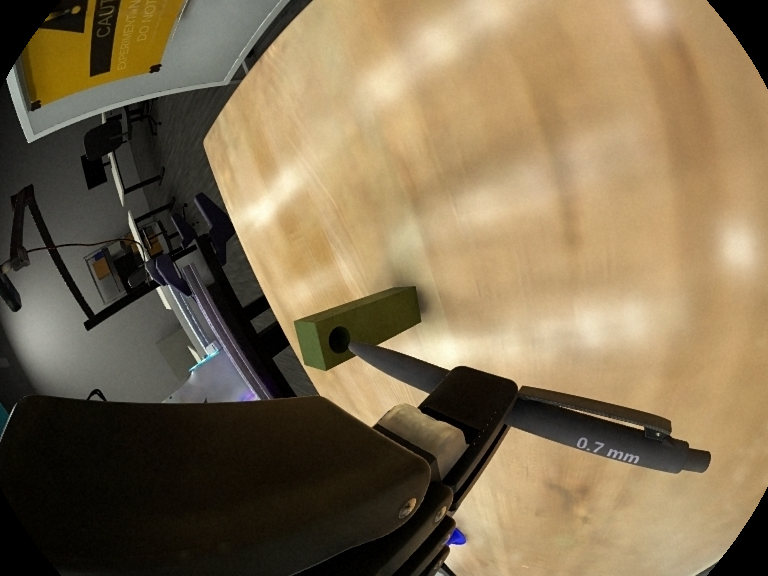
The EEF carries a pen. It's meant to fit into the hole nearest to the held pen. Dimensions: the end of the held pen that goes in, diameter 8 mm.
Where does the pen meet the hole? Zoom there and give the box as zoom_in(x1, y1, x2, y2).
zoom_in(290, 300, 400, 410)
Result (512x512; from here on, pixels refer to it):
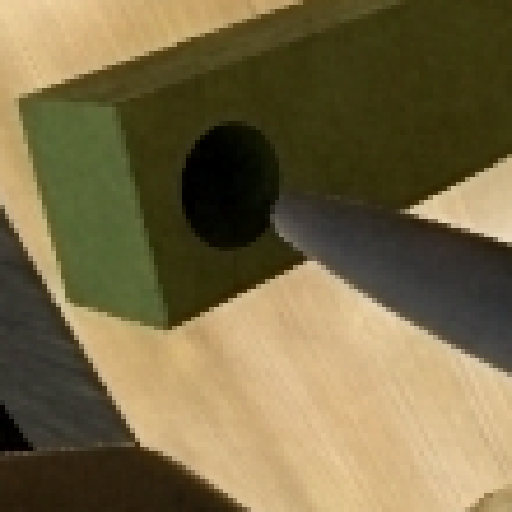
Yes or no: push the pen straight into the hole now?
No. Tilt the pen's tail end 11° toward the top of the picture, pivoting on its leading end. Move the pen 3.4 mm away from the viewer. Then push it straight in.
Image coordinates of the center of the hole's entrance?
(232, 186)
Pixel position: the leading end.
(286, 211)
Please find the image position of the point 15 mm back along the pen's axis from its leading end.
(398, 259)
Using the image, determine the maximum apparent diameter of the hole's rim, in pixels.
129 px
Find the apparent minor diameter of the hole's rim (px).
100 px
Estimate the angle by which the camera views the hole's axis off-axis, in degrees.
39°
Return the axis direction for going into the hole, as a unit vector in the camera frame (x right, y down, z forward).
[-0.73, 0.04, 0.68]
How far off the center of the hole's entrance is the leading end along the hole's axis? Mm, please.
12.5 mm
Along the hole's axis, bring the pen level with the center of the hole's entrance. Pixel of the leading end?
(204, 199)
